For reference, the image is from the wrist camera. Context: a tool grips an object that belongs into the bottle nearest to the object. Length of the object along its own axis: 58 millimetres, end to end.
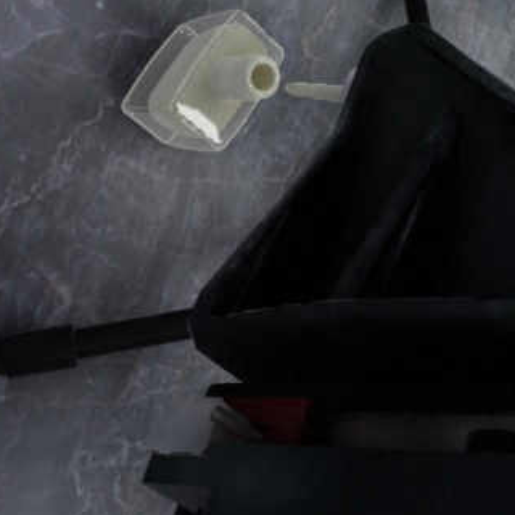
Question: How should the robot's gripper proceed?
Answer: Swing the object's tail end 6° toward the top of the picture, pivoting on its leading end. Move the object 3 mm toward the top of the picture and 2 mm nearer to the camera. Then guide it straight in.
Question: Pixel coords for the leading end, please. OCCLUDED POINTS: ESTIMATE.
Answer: [289, 87]
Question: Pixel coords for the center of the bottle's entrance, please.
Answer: [263, 77]
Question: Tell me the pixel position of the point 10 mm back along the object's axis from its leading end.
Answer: [315, 91]
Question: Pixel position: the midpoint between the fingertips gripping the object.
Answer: [465, 68]
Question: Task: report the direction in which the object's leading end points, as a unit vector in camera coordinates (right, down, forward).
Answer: [-0.67, -0.10, 0.73]
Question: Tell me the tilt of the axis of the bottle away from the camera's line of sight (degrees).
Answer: 37
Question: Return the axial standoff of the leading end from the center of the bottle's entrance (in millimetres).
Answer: 7
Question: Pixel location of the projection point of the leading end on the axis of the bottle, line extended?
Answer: [281, 75]
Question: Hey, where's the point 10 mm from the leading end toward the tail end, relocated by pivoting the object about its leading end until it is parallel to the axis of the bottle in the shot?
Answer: [315, 86]
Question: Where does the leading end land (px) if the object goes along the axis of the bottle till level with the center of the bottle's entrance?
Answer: [270, 88]
